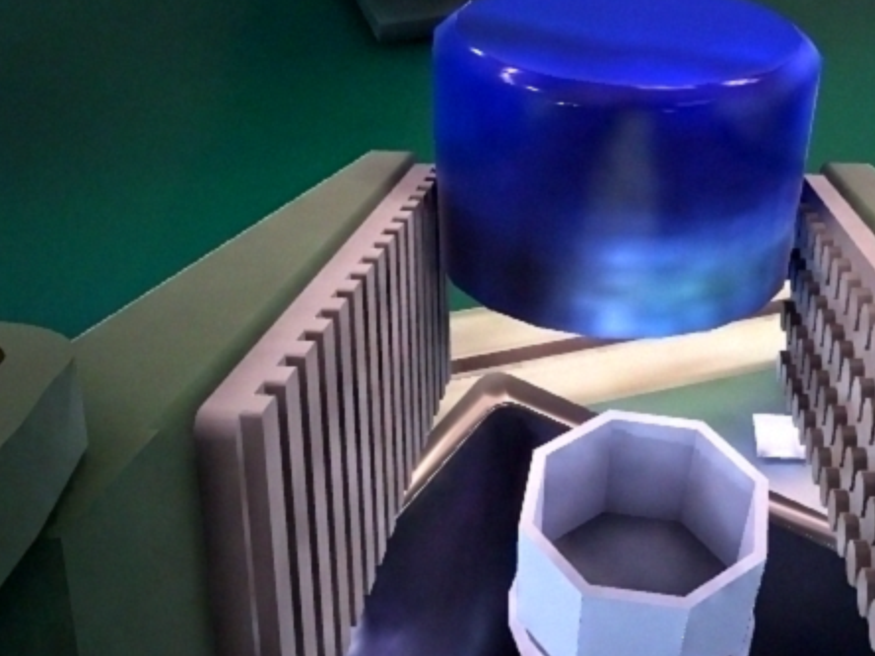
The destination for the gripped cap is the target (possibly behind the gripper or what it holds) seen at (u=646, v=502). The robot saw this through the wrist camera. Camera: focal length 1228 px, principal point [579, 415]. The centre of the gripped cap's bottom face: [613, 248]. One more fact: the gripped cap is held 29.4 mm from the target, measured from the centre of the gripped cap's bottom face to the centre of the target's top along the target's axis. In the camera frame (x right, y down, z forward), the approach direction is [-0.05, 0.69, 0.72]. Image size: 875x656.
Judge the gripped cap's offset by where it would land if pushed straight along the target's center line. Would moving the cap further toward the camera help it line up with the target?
Yes
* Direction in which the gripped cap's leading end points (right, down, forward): [-0.05, 0.82, 0.57]
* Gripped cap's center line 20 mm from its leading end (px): [627, 44]
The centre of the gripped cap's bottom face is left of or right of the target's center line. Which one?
Left
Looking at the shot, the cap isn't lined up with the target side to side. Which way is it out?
Left
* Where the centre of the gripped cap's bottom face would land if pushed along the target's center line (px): [594, 448]
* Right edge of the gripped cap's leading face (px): [790, 263]
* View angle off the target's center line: 39.9°
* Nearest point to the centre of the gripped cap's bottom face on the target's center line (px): [675, 303]
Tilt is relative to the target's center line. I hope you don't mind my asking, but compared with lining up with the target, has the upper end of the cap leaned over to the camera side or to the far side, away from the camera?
Far side
